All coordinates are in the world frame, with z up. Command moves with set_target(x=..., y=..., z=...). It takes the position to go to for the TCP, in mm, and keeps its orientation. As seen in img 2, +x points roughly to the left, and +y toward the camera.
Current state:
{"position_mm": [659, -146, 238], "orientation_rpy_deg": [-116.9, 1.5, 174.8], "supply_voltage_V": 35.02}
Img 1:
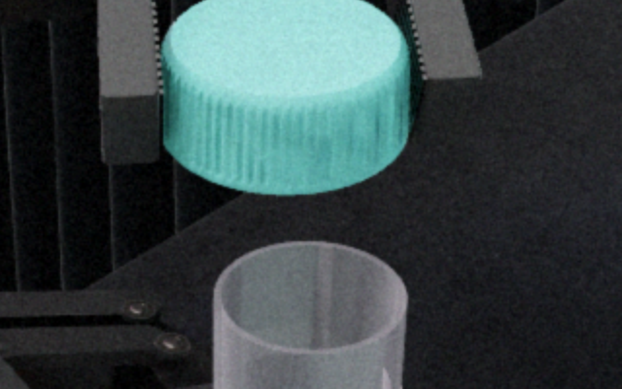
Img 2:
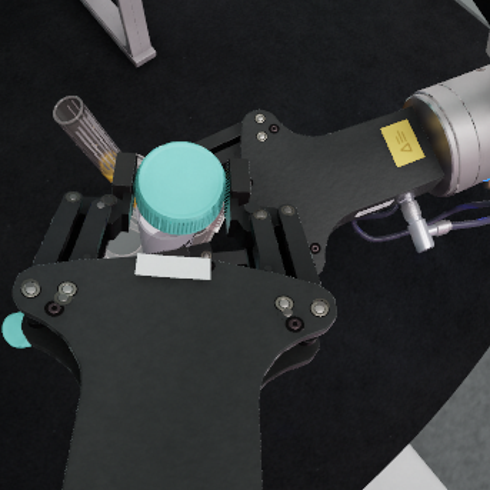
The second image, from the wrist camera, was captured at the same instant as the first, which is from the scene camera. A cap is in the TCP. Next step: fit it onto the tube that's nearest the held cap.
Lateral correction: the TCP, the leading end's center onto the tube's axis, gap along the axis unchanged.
set_target(x=663, y=-148, z=238)
